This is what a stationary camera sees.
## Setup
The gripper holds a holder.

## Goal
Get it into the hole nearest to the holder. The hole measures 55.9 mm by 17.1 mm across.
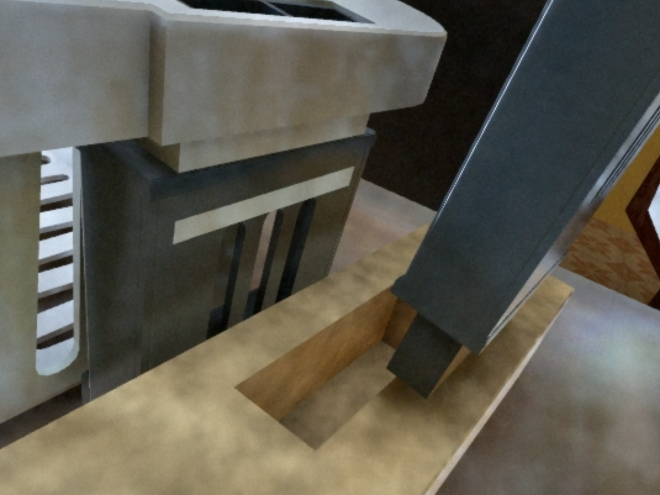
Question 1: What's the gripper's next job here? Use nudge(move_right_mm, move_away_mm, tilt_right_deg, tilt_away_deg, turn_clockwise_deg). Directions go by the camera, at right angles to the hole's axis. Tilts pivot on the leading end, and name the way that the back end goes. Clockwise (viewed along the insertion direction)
nudge(-14.2, -7.8, -6, -3, 1)
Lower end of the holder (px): (448, 342)
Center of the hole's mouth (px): (371, 343)
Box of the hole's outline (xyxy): [233, 275, 465, 450]
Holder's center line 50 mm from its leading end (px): (606, 99)
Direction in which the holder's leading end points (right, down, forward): [-0.39, 0.72, 0.58]
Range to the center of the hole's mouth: 10.0 cm
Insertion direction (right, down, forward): [-0.29, 0.73, 0.62]
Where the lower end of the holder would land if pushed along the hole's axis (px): (445, 350)
